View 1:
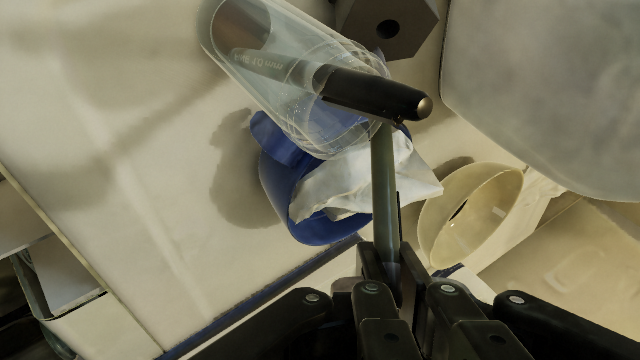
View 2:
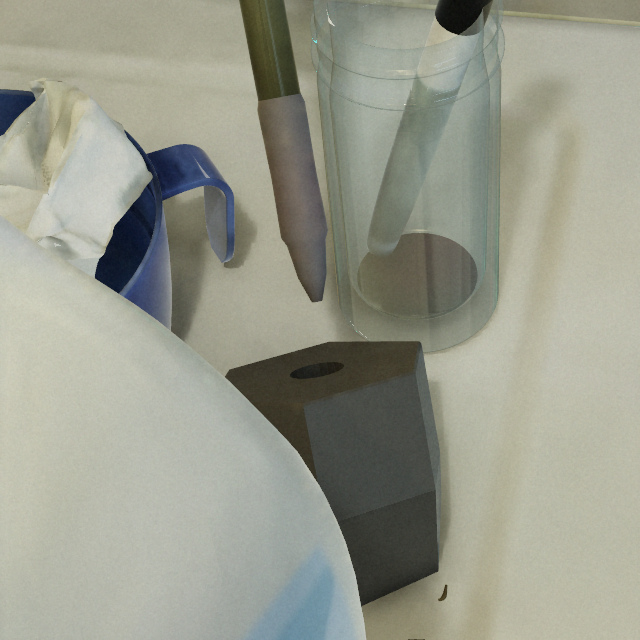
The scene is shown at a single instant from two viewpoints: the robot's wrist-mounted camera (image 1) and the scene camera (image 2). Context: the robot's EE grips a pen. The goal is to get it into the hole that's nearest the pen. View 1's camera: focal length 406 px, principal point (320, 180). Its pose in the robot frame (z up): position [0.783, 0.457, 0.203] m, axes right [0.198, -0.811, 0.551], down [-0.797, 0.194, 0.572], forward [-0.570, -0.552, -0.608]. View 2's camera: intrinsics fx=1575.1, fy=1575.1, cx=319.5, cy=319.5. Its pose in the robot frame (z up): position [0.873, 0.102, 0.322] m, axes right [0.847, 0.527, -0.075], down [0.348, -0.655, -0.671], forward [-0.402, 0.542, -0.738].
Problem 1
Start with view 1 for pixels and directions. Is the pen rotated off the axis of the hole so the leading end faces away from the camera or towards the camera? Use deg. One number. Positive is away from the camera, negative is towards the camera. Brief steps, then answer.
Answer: If it were straight, the pen would be seen about 43° from end-on
It's seen about 44° from end-on
Its tail end leans 44 - 43 = 1° away from the camera, so its leading end points towards the camera
So: -1
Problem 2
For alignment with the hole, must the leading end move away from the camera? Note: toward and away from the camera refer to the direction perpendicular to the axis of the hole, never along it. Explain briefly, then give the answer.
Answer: View 1: leading end at (376, 48), hole at (387, 29)
View 2: leading end at (317, 301), hole at (317, 370)
Let g be the gap along the axis, d the offset away from view 1's camera, and s the offset to the right in view 1
s ≈ -7.1 mm
In view 1 it looks 7.8 mm out along the axis: 0.66 g + 0.75 d + 0.02 s = 7.8
In view 2 it looks 15.9 mm out along the axis: 0.97 g + 0.02 d - 0.24 s = 15.9
Solving: g = 14.7 mm, d = -2.3 mm
So: yes
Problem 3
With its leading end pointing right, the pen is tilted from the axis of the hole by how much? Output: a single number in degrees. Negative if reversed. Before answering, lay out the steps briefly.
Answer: Leading end at (376, 48)
50 mm back along its center line: (380, 127)
If it were straight, that would be at (387, 125)
The difference has a component of 7.1 px left
At about 2.23 px/mm, that's 7.1 / 2.23 = 3.2 mm
Its tail end leans asin(3.2 / 50) = 4° that way, so its leading end points right
So: 4
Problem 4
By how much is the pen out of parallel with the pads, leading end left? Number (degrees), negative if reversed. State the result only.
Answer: -1
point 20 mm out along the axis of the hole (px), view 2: (301, 286)
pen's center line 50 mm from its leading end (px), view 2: (277, 88)
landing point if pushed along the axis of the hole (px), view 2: (328, 361)
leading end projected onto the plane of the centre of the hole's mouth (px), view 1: (374, 29)
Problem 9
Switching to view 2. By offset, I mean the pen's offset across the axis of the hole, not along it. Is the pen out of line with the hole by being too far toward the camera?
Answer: No
